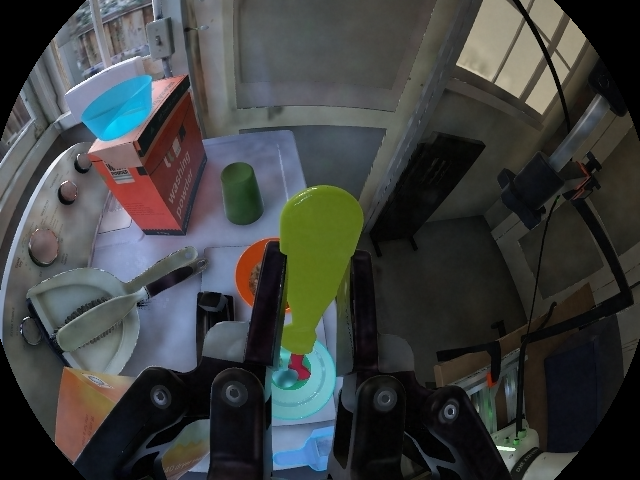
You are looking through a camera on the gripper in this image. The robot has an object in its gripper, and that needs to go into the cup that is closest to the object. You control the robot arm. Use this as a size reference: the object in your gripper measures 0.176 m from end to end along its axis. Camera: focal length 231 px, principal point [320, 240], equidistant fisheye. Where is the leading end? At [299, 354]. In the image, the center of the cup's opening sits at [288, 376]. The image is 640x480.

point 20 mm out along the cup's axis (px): [288, 377]
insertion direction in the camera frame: [-0.13, 0.49, 0.86]
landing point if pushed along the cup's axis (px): [299, 354]
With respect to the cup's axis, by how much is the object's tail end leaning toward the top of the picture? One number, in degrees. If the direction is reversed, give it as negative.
10
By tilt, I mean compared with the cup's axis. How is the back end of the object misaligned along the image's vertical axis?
Tilted up
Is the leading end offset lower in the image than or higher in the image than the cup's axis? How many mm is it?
20.5 mm higher
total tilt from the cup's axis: 10°
